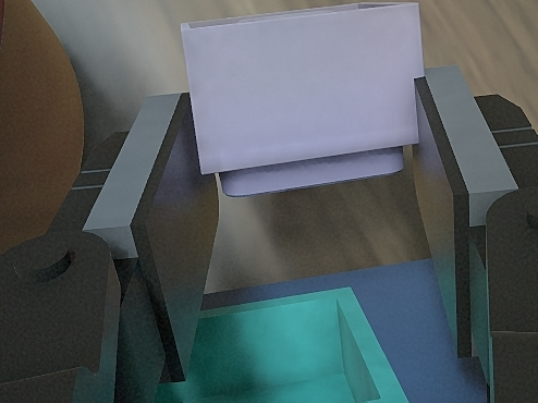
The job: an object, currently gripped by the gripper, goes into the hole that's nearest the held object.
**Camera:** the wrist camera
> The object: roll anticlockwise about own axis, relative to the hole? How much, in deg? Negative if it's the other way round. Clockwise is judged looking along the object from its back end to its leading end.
2

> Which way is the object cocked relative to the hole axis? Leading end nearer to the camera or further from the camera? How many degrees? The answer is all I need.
1° nearer

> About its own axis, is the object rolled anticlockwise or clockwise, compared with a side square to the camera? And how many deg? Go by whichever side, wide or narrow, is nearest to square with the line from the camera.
8° anticlockwise

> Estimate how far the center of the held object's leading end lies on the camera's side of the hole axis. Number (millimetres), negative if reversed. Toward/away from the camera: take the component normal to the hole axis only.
-13.9

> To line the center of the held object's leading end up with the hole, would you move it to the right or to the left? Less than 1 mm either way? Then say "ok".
Left

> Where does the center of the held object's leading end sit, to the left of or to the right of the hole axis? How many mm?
12.2 mm right

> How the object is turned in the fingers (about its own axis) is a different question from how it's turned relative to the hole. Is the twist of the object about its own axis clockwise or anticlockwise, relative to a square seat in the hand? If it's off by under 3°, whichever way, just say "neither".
Anticlockwise

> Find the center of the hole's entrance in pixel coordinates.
[245, 359]

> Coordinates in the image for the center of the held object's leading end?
[304, 166]

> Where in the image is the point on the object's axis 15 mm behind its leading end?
[293, 72]

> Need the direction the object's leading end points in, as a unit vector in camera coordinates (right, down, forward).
[0.11, 0.97, 0.20]

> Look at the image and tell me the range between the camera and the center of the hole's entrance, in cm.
11.4 cm

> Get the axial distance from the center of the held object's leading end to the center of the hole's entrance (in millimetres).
24.0

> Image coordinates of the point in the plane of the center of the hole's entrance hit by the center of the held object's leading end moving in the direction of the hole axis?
[319, 307]
